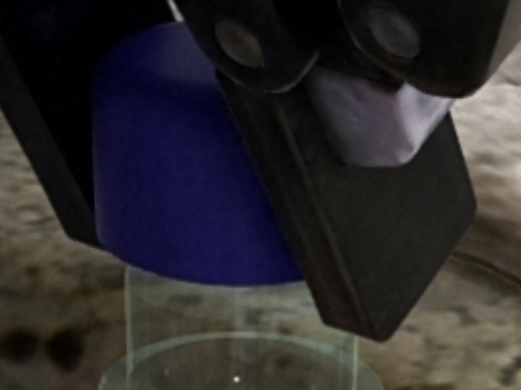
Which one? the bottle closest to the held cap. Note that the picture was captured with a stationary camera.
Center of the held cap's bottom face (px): (244, 228)
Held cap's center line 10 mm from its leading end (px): (242, 141)
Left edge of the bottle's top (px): (123, 272)
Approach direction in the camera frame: [-0.09, 0.90, 0.43]
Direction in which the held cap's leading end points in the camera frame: [-0.07, 0.87, 0.48]
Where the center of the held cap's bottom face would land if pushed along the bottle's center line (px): (244, 274)
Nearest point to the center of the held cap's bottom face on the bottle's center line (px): (243, 229)
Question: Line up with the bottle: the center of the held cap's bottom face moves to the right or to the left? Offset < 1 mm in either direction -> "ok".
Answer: ok
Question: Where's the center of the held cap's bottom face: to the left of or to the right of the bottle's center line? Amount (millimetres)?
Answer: 0 mm
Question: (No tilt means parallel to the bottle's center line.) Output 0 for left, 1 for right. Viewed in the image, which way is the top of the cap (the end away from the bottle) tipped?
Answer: 0
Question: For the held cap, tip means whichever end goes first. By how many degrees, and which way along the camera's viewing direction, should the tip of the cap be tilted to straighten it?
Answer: 3° toward the camera
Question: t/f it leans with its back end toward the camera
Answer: true
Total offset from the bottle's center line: 0 mm
